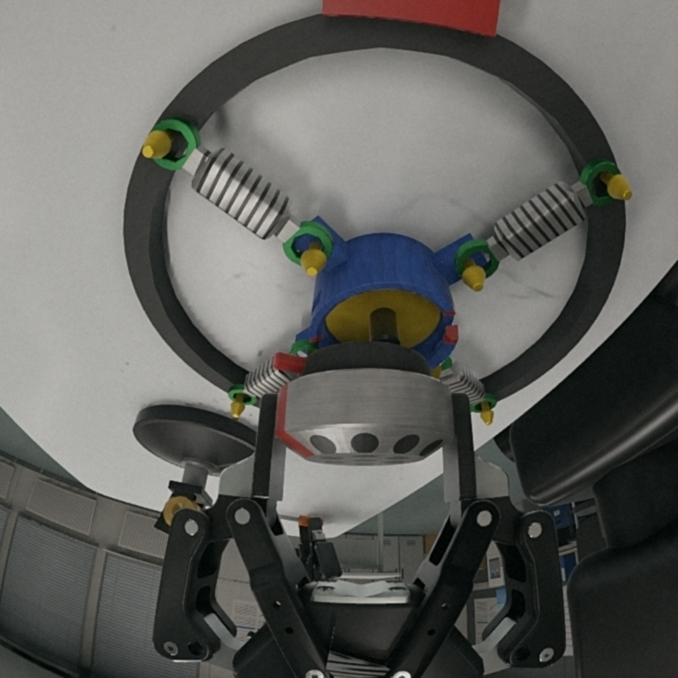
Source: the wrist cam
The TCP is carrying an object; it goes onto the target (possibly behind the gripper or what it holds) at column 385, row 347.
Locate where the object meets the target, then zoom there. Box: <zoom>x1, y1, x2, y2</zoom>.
<zoom>260, 220, 510, 470</zoom>
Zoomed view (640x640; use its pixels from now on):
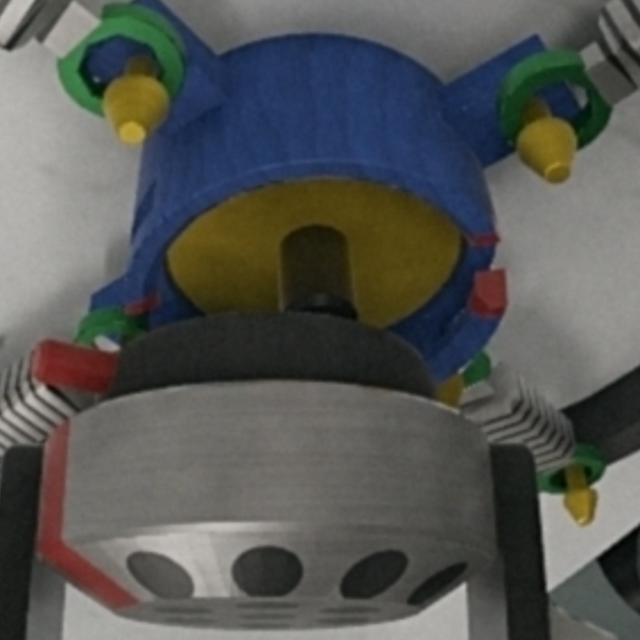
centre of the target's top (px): [320, 326]
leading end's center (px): [266, 378]
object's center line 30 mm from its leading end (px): [266, 580]
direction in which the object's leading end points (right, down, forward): [0.02, -0.90, 0.44]
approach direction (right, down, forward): [0.03, -0.75, 0.66]
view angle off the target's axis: 51 degrees
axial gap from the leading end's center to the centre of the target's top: 8.4 mm
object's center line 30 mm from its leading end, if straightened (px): [268, 563]
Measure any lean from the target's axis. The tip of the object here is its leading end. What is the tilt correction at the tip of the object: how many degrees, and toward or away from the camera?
15° away from the camera
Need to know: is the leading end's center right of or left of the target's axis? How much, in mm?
left, 8.3 mm
